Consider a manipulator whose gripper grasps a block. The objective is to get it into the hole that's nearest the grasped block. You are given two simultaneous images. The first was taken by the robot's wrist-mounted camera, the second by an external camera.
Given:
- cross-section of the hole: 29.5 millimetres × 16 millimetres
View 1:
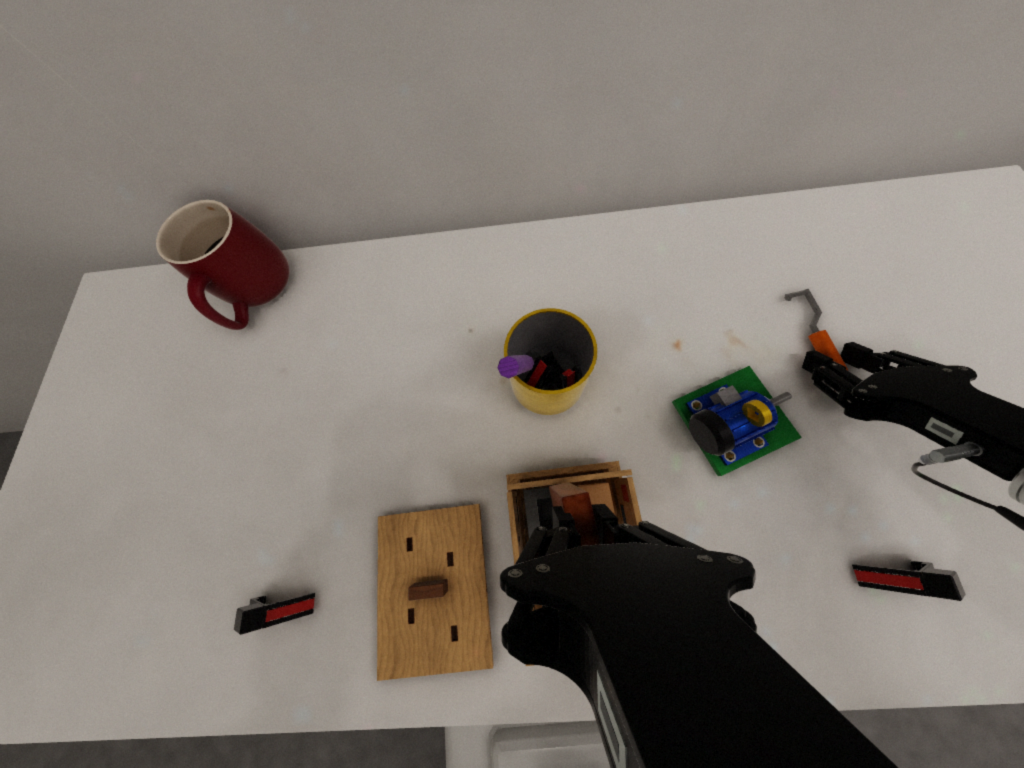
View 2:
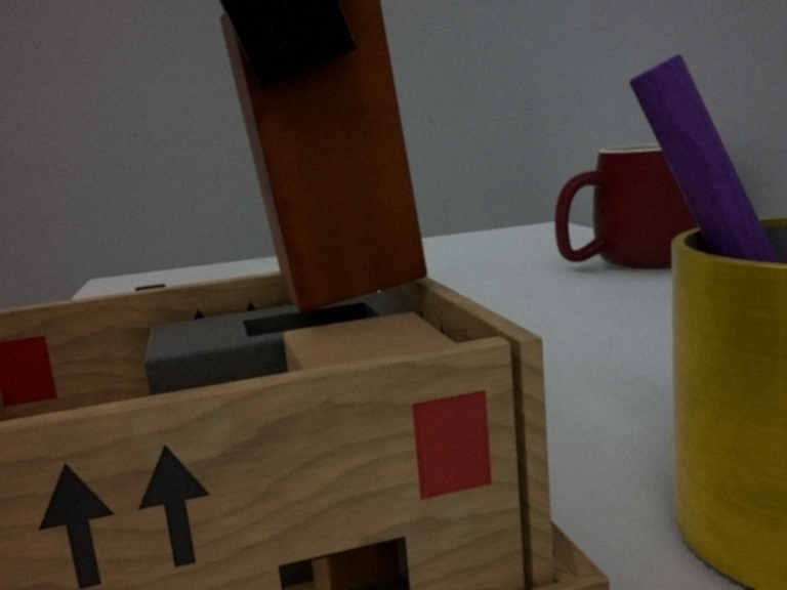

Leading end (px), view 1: (563, 504)
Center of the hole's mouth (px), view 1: (550, 519)
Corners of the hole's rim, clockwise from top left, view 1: (536, 499), (557, 496), (564, 541), (541, 543)
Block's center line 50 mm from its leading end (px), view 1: (578, 519)
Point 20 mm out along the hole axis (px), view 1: (551, 522)
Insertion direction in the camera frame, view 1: [0.07, 0.30, 0.95]
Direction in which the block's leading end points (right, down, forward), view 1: [-0.01, 0.20, 0.98]
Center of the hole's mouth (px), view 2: (309, 318)
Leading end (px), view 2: (356, 287)
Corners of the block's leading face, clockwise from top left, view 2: (285, 296), (404, 263), (429, 277), (301, 314)
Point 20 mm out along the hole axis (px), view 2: (299, 231)
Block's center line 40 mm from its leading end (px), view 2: (317, 99)
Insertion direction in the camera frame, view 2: [0.09, 0.97, 0.22]
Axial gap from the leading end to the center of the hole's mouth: 7.9 mm
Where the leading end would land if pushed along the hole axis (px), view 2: (360, 322)
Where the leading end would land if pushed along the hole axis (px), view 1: (562, 504)

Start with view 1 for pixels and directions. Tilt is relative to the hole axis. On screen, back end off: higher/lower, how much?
Lower, 6°

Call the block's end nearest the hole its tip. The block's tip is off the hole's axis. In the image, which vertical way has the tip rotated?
Up

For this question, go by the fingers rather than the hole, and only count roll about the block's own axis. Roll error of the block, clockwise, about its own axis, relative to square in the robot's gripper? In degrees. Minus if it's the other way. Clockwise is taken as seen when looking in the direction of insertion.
-9

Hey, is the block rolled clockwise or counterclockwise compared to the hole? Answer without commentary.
Counterclockwise

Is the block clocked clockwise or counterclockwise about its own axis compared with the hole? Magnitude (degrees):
Counterclockwise, 4°

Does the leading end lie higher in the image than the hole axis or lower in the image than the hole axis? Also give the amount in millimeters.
Higher, 10.5 mm

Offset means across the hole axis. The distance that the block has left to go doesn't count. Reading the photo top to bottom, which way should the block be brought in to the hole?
Toward the bottom

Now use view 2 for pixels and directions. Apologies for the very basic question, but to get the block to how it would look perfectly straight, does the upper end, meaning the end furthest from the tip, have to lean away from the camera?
Yes

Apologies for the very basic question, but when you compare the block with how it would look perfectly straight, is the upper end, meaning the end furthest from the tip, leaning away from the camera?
No
